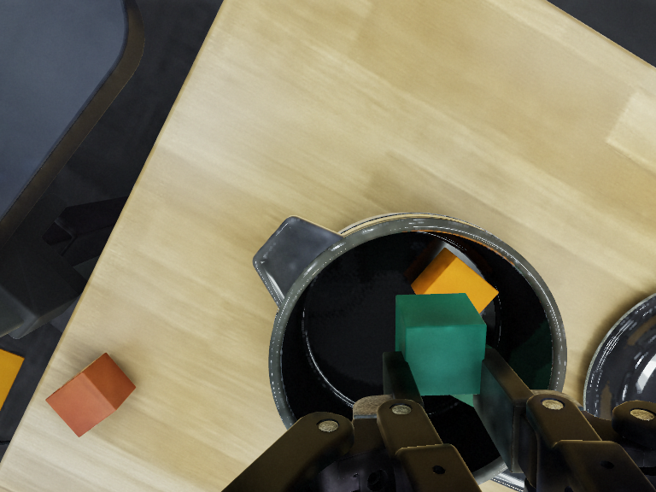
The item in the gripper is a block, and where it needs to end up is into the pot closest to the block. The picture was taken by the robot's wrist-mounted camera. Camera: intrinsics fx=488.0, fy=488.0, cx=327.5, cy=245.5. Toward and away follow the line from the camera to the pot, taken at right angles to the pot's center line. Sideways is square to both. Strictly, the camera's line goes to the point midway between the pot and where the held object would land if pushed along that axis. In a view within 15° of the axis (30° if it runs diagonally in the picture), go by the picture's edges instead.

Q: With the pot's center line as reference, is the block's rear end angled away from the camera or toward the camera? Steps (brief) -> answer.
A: If it were straight, the block would be seen about 22° from end-on
It's seen about 29° from end-on
Its rear end leans 29 - 22 = 7° away from the camera, so its leading end points toward the camera
Answer: away
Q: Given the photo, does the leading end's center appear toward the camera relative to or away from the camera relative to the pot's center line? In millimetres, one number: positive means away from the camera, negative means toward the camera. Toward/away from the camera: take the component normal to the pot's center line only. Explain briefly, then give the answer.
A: Leading end at [429, 325], pot at [418, 367]
Gap along the axis ≈ 17.3 mm
Pushed straight in, it lands at [421, 310]
Its miss has a component of 51.0 px toward the camera
Scale that way ≈ 2.33 px/mm
Offset = 51.0 / 2.33 = 21.9 mm
Answer: -21.9
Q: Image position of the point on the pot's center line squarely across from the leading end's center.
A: [425, 387]
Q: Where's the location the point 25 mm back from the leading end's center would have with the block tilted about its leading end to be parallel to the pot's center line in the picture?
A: [444, 351]
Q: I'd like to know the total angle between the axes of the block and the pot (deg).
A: 8 degrees
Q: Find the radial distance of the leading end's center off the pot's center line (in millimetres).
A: 24.6 mm
